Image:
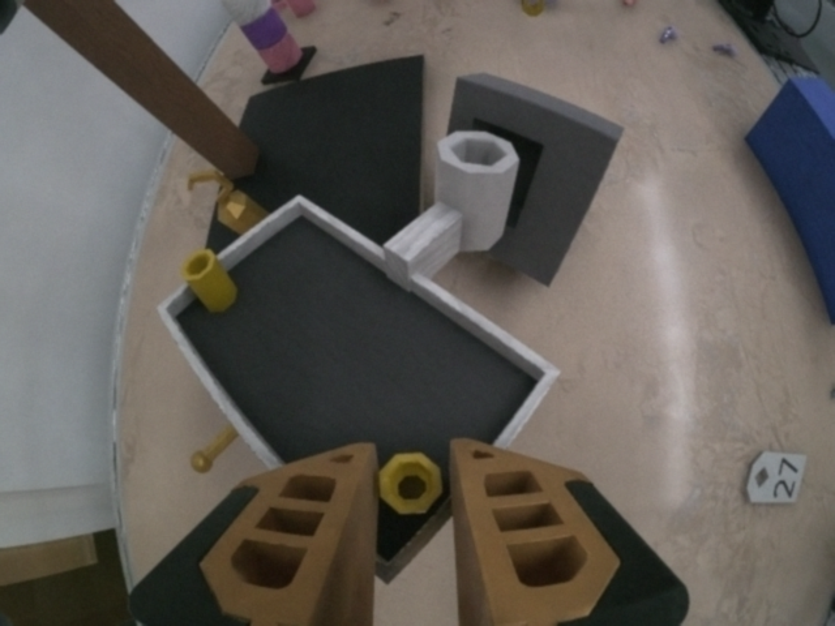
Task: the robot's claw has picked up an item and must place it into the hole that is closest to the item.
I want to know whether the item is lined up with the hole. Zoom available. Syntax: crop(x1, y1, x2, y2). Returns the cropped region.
crop(220, 20, 690, 490)
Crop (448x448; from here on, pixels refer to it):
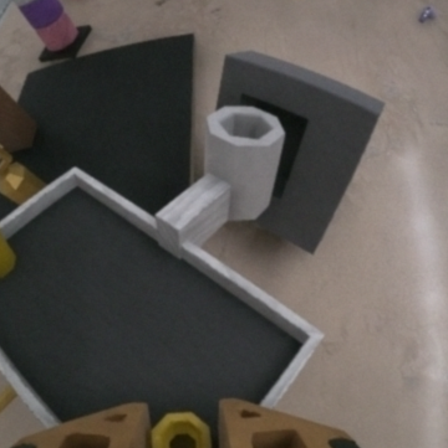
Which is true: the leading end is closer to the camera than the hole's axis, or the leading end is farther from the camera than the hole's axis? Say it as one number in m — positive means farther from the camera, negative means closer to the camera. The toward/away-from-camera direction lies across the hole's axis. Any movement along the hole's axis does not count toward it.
-0.0005
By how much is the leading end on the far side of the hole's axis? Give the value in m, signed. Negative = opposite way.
-0.0005
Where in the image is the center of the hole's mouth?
[262, 147]
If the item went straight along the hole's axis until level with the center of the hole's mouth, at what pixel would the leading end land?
[263, 146]
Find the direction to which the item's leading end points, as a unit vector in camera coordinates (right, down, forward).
[0.65, -0.64, 0.40]
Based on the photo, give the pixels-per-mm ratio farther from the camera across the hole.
1.8
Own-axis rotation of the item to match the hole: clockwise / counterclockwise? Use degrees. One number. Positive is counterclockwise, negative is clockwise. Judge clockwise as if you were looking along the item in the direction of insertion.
-1
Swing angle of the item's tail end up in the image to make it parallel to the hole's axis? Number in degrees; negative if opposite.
1
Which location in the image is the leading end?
[258, 149]
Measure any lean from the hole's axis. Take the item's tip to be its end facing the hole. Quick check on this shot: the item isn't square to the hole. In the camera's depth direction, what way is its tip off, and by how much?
Toward the camera, 12°
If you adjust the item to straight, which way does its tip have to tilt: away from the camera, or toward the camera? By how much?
Away from the camera, 12 degrees
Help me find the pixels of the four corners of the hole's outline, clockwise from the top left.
[241, 93], [308, 119], [280, 199], [224, 172]
